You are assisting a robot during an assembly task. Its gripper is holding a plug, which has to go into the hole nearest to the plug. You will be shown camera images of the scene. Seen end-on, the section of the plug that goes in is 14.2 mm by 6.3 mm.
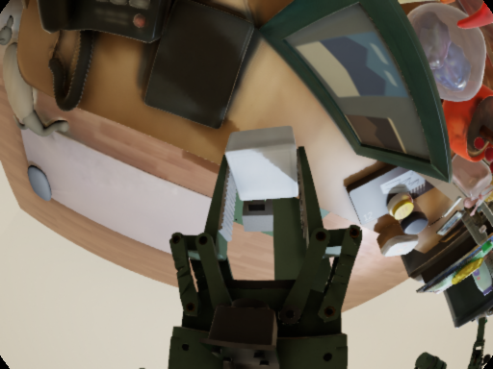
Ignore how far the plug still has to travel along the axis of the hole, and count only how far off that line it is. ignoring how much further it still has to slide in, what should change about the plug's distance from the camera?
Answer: make it closer

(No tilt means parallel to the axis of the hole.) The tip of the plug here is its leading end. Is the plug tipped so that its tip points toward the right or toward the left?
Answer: Its tip points toward the right.

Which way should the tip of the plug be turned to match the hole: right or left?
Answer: Left

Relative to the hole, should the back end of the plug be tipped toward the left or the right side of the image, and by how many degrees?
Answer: Toward the right side, 7 degrees

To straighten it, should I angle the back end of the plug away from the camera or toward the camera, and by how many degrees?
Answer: Away from the camera, 4 degrees

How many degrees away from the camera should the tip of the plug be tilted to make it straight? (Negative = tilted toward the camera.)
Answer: -4°

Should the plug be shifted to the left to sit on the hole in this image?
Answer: Yes

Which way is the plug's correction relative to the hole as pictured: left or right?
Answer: Left

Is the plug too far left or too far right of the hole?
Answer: right
